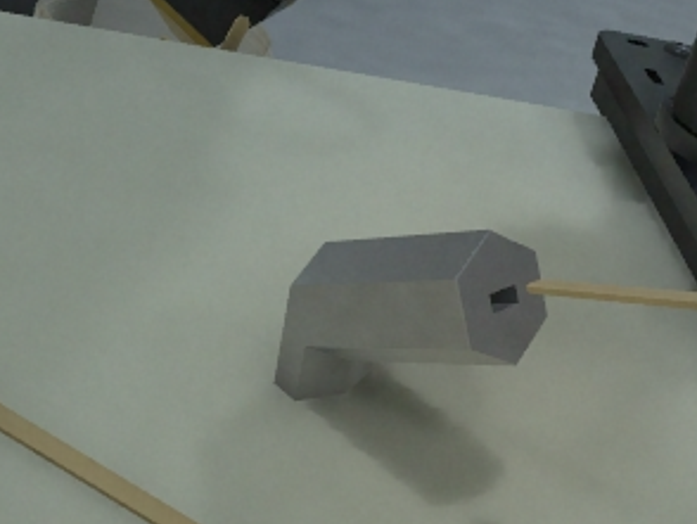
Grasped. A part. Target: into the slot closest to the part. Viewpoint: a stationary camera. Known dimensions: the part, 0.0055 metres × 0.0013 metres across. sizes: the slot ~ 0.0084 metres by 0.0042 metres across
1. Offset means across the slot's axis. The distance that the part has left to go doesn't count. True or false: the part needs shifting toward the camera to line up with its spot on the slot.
False
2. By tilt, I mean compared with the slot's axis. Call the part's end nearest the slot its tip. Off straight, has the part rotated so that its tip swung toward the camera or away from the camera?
Away from the camera
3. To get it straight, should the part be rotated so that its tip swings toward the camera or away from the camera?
Toward the camera
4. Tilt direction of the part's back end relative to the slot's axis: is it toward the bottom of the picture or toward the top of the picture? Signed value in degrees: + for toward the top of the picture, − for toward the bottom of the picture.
-5
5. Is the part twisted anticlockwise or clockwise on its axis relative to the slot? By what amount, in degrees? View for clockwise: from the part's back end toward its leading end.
Hard to tell from this view: probably between 11° clockwise and 21° anticlockwise. A closer look or another angle would help.
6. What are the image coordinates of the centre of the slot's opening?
(504, 298)
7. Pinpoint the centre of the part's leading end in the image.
(532, 285)
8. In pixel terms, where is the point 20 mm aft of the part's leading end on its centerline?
(609, 292)
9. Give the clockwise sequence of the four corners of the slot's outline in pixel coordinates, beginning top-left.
(489, 294), (515, 284), (518, 303), (493, 313)
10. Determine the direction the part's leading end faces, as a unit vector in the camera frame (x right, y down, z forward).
[-0.68, -0.14, 0.72]
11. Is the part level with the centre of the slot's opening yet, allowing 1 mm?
no
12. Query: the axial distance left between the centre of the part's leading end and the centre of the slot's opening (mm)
16.3 mm
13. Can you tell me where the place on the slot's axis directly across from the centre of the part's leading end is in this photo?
(564, 297)
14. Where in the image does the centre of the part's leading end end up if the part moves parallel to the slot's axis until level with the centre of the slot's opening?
(471, 287)
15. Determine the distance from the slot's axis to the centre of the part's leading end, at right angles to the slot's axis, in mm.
10.1 mm
